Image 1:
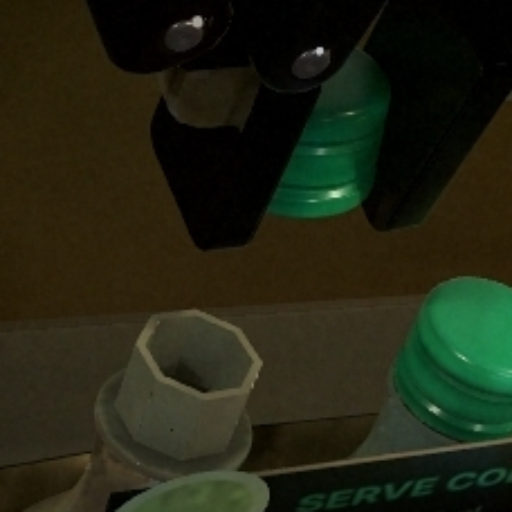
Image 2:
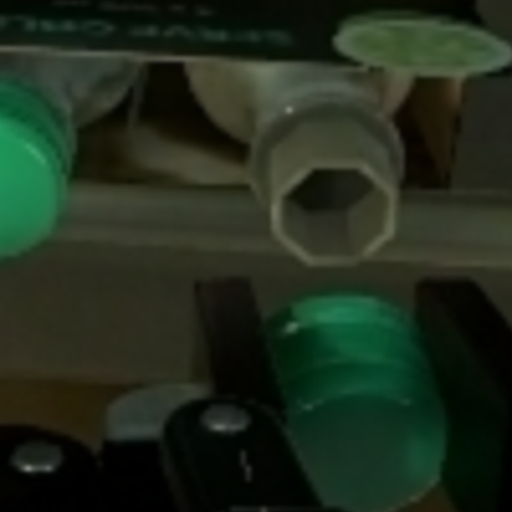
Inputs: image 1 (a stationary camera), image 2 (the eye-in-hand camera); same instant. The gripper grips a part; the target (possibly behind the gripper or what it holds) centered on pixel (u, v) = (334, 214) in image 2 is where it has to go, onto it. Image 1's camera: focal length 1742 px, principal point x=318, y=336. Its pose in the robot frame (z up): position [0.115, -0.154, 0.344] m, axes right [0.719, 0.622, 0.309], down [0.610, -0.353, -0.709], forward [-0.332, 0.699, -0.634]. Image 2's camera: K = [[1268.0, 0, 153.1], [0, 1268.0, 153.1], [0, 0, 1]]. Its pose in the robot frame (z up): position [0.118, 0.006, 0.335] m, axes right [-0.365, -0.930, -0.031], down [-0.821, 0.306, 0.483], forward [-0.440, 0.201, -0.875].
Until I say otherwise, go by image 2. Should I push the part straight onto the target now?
Not yet. Swing the part's back end 3° left and 9° towards the camera, pivoting on its leading end. Move the part 4.0 mm right. Then guide it straight on.

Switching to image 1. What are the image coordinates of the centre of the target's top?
x=200, y=352

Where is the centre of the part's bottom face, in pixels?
x=285, y=171

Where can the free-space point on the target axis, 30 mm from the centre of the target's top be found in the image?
x=255, y=207

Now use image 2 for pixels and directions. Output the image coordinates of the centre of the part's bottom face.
x=329, y=361

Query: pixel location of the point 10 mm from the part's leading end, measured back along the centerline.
x=341, y=419

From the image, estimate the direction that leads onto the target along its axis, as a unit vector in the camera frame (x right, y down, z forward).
[0.03, -0.48, 0.88]

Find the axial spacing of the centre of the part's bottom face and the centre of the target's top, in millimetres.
35.4

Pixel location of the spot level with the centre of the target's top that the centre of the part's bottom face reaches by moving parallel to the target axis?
x=308, y=220

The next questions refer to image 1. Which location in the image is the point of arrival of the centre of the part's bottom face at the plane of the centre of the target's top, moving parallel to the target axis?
x=219, y=344

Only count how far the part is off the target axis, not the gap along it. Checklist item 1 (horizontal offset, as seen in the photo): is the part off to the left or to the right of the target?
Right

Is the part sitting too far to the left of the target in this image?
No
